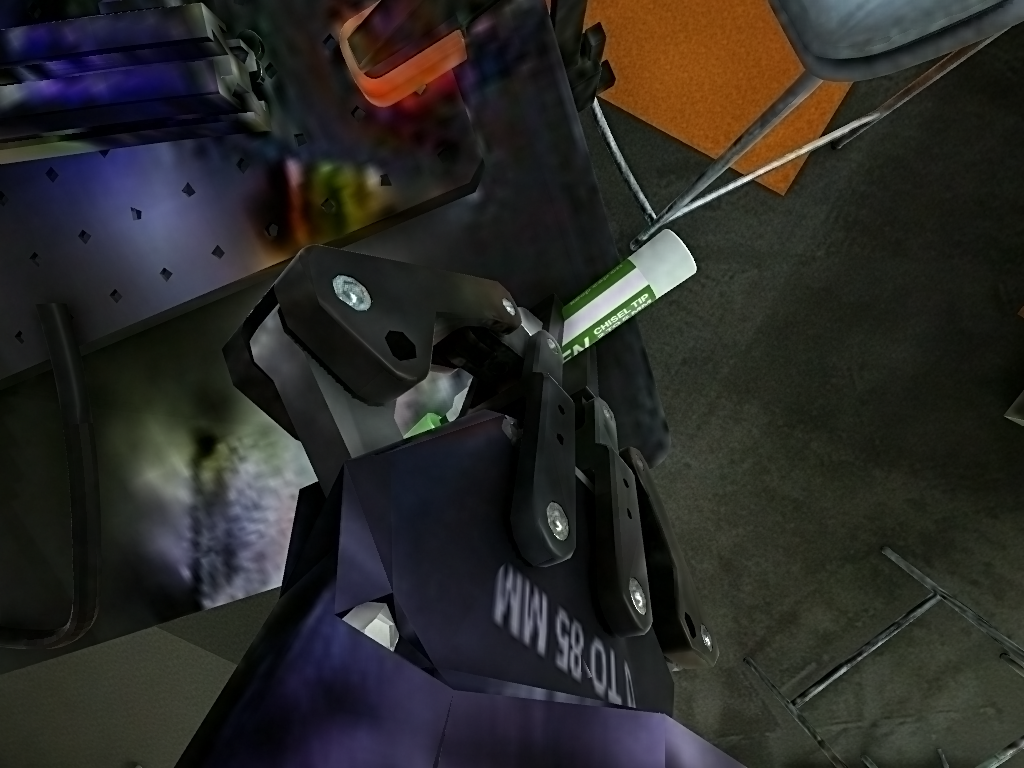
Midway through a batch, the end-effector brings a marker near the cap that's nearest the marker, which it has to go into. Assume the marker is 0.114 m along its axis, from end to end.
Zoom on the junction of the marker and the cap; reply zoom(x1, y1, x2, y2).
zoom(390, 380, 490, 480)
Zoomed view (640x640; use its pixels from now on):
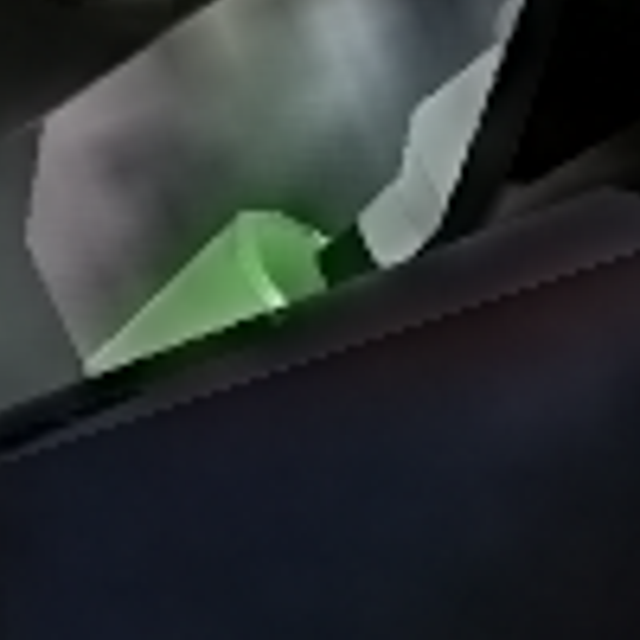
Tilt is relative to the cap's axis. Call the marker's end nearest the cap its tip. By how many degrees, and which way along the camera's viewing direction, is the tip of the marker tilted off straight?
8° away from the camera
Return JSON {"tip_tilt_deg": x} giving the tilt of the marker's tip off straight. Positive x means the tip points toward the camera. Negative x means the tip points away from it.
{"tip_tilt_deg": -8}
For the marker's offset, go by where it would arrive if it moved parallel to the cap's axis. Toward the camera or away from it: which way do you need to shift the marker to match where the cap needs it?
Away
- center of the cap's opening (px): [331, 296]
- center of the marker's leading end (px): [338, 279]
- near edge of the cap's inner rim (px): [305, 323]
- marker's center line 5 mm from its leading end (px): [392, 239]
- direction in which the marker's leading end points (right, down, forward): [-0.78, 0.56, 0.29]
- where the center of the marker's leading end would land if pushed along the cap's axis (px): [307, 311]
